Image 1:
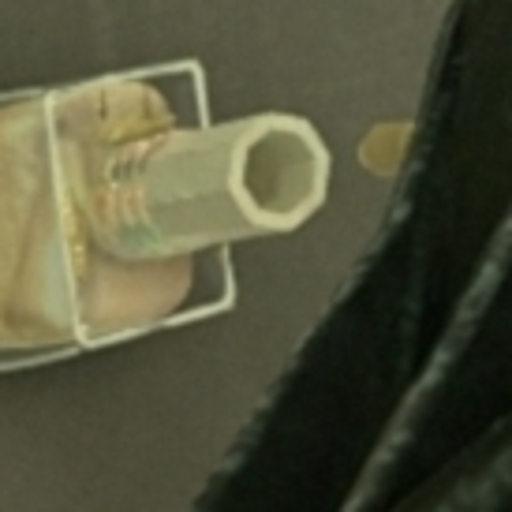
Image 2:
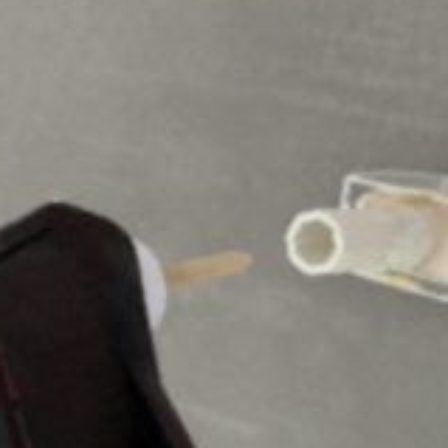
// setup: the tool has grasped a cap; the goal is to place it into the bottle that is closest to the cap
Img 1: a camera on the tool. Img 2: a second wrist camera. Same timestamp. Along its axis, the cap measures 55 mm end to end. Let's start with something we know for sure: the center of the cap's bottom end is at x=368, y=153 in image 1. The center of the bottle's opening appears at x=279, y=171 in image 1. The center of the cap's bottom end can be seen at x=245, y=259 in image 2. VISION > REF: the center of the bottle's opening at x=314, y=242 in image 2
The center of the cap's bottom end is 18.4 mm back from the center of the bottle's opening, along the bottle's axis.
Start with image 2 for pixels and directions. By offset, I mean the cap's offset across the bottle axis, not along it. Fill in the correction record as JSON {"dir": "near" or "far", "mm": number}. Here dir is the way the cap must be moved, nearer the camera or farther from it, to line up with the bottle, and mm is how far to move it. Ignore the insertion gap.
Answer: {"dir": "near", "mm": 0.7}
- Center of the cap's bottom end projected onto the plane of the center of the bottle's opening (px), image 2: x=311, y=253
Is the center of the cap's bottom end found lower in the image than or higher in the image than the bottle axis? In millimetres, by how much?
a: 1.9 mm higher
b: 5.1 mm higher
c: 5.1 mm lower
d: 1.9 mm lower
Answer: d
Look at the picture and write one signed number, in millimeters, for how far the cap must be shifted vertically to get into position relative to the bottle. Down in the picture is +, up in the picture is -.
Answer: -1.9 mm
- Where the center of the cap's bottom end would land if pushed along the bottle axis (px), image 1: x=261, y=175
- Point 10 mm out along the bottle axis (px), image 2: x=279, y=244
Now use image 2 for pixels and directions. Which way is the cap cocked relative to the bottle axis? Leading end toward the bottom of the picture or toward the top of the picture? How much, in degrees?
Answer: Up, 5.9°
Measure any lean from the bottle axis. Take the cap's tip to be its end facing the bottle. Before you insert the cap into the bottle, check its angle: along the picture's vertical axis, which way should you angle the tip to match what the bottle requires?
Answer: Down
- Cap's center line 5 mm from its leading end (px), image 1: x=394, y=148
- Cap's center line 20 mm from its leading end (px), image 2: x=160, y=279
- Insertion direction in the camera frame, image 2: [0.79, -0.06, 0.61]
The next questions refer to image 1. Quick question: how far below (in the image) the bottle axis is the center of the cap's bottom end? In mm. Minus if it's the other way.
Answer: 0.0
